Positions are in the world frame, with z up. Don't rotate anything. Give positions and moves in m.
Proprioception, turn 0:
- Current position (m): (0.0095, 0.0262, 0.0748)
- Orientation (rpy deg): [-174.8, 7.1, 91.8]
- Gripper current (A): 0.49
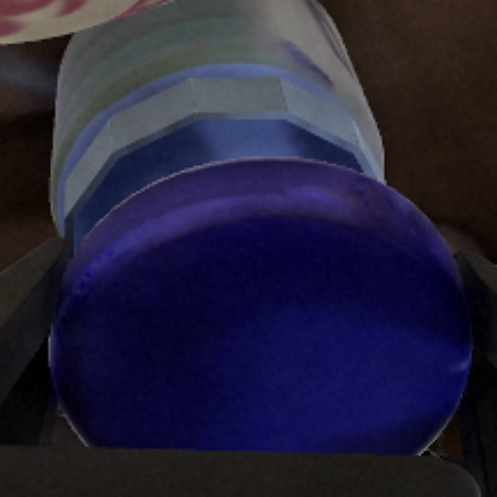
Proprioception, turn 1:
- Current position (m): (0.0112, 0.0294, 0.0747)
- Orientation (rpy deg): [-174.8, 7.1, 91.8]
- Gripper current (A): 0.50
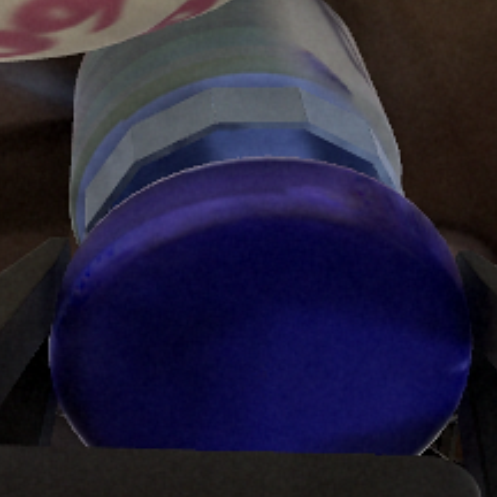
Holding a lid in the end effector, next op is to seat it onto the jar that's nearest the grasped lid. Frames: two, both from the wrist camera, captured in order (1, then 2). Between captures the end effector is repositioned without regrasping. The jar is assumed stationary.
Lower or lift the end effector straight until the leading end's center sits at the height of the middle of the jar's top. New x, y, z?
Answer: (0.0112, 0.0294, 0.0584)
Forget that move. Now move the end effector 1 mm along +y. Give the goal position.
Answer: (0.0112, 0.0304, 0.0747)
